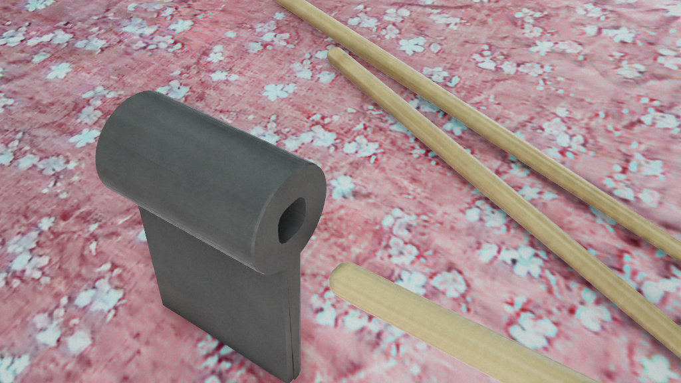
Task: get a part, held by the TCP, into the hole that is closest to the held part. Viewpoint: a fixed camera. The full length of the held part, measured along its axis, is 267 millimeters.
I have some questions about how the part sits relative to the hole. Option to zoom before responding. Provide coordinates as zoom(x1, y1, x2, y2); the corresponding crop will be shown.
zoom(170, 103, 450, 383)
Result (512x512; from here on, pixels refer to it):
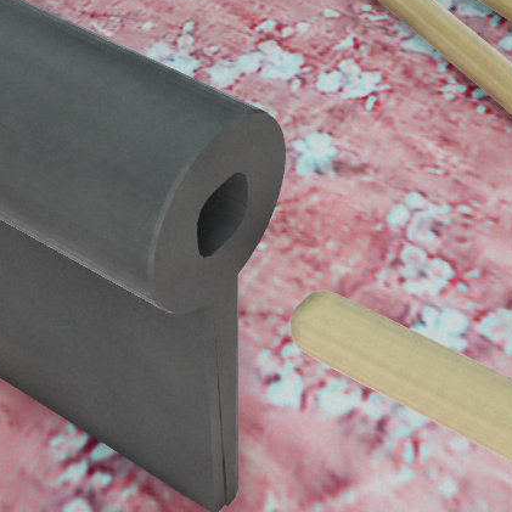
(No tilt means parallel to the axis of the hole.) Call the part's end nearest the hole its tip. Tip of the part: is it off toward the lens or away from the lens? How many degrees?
Away from the lens, 8°
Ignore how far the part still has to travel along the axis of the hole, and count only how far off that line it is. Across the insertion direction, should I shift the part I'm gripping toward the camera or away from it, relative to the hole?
I should shift it away from the camera.
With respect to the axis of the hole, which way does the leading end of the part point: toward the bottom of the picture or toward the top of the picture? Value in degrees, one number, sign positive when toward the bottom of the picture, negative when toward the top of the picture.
1
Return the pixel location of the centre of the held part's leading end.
(300, 313)
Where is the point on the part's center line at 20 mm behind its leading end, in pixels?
(447, 387)
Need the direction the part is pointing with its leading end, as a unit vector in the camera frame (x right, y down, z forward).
[-0.78, -0.33, 0.53]
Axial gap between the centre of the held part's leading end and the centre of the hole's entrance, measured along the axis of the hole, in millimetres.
16.5 mm
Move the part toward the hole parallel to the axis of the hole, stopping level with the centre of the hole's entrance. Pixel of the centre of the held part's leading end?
(186, 253)
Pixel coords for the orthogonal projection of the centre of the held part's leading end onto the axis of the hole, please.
(335, 271)
